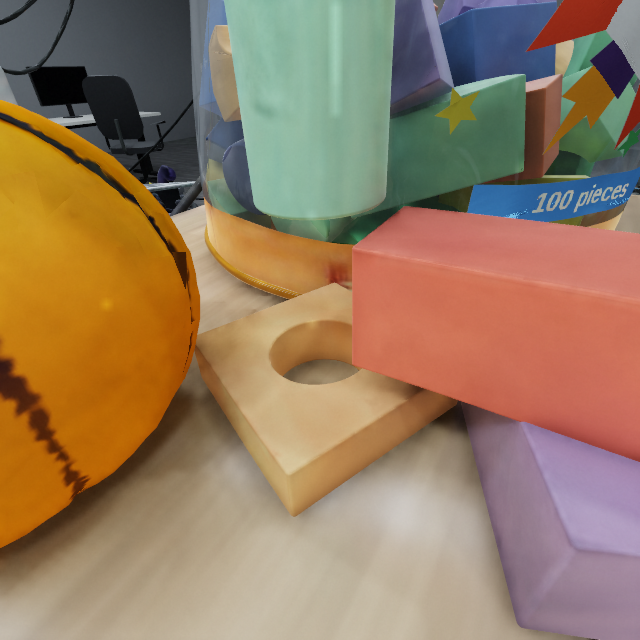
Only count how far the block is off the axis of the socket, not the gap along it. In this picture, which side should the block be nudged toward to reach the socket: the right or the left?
It should be nudged toward the left.
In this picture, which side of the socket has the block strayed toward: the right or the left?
It has strayed toward the right.
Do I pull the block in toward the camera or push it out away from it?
Push it out away from the camera, 3.1 mm.
